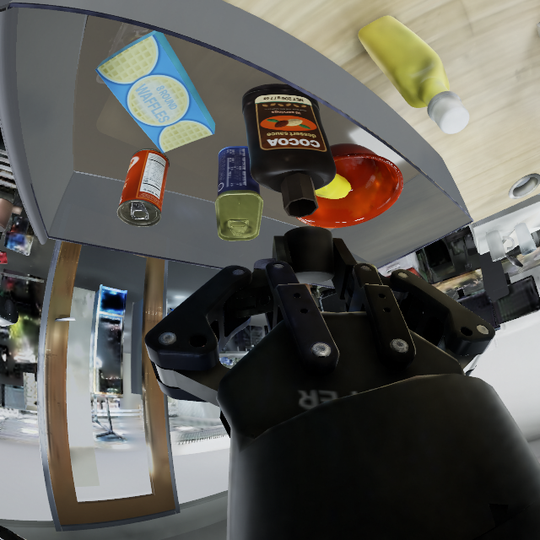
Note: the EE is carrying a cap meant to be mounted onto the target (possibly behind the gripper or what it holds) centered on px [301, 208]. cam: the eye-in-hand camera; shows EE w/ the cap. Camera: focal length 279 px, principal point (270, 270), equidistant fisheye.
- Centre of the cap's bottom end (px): (307, 236)
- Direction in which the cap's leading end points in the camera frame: [0.01, -0.96, 0.28]
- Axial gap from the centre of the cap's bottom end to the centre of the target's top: 32 mm
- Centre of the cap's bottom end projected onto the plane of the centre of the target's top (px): (300, 194)
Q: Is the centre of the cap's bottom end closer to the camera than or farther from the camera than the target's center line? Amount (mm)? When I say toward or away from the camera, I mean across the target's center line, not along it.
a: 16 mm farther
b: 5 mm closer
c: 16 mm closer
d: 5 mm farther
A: c
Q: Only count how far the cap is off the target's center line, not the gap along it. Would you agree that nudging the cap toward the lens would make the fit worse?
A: Yes
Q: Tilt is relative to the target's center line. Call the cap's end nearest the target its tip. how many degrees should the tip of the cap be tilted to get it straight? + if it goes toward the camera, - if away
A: -5°
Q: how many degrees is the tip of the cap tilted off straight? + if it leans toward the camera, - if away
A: +5°
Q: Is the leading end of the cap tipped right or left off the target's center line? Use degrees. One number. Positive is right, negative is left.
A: 7
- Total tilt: 8°
